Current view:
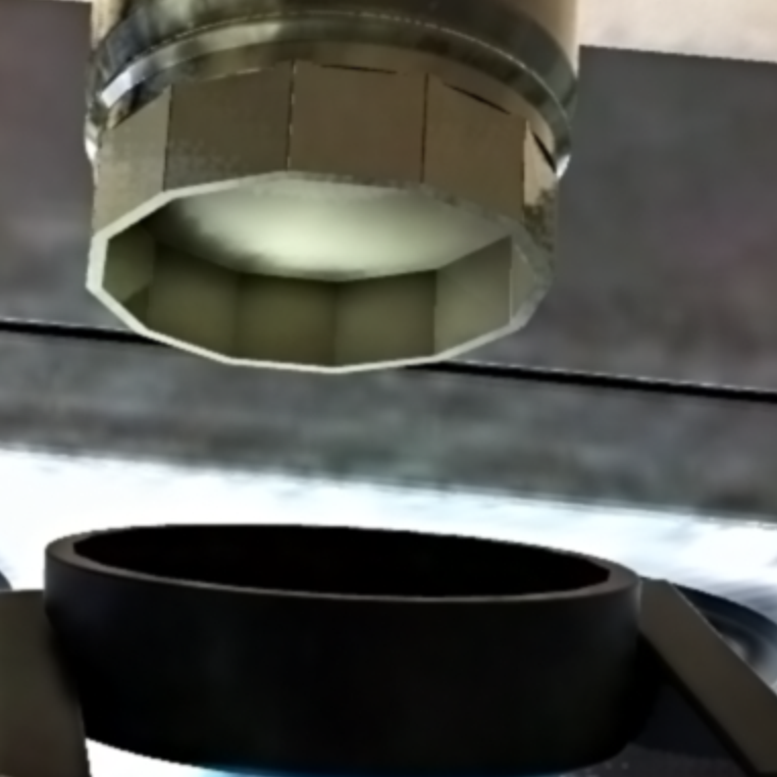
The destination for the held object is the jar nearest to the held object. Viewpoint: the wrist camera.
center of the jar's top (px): [313, 283]
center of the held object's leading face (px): [335, 556]
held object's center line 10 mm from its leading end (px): [328, 676]
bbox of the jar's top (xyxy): [84, 172, 549, 371]
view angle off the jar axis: 65°
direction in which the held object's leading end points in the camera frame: [0.03, -0.99, -0.15]
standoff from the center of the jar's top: 28.1 mm
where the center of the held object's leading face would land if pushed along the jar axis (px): [352, 243]
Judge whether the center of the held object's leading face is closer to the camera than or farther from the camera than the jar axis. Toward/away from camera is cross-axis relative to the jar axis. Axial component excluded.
closer
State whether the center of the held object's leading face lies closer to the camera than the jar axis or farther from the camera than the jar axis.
closer
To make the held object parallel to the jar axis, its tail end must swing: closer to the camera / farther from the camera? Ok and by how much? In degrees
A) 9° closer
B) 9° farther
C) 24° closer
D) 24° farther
C
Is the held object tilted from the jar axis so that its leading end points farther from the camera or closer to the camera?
closer
